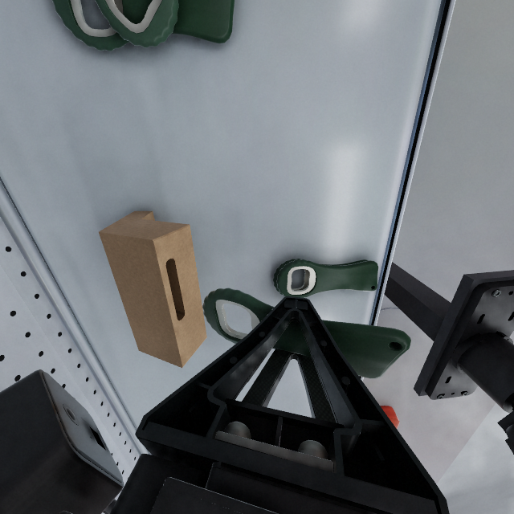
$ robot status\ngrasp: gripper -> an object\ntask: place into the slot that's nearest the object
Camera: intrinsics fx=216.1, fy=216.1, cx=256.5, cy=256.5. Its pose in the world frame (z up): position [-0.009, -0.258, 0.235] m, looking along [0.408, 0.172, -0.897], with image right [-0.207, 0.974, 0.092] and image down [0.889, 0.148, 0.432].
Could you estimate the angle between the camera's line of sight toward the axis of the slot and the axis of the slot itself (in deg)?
51°

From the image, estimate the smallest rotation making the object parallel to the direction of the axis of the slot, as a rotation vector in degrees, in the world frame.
[0, 1, -2]

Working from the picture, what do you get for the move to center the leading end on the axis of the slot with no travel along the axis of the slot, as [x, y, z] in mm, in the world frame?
[-9.2, -1.5, -1.4]

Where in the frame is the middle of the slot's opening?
(176, 291)

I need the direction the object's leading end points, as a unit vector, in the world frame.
[0.24, -0.86, -0.46]

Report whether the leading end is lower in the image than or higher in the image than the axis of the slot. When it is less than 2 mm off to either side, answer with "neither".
lower

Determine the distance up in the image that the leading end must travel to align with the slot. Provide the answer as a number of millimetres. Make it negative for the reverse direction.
7.7

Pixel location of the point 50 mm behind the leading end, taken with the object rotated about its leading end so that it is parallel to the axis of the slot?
(279, 331)

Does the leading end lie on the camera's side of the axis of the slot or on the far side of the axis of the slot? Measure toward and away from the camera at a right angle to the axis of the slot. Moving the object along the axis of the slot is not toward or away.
far side

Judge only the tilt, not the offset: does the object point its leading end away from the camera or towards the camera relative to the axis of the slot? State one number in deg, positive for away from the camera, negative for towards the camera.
1

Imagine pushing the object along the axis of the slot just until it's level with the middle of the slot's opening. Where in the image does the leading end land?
(177, 303)

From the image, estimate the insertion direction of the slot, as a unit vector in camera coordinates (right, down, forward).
[-0.93, -0.14, 0.35]

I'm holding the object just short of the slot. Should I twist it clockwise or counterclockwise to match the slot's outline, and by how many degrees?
Clockwise, 8 degrees.

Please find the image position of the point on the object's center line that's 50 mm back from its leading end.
(279, 329)

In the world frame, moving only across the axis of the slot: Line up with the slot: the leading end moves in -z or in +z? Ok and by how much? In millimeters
-z, 1.4 mm

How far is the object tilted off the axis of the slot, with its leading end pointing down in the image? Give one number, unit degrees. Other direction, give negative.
2

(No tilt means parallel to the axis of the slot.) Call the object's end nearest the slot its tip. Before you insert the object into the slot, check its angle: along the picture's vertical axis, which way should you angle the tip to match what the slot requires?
Up

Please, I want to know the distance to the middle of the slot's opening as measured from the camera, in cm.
15.6 cm

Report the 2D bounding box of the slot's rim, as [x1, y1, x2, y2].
[166, 258, 184, 319]

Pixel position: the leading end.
(204, 311)
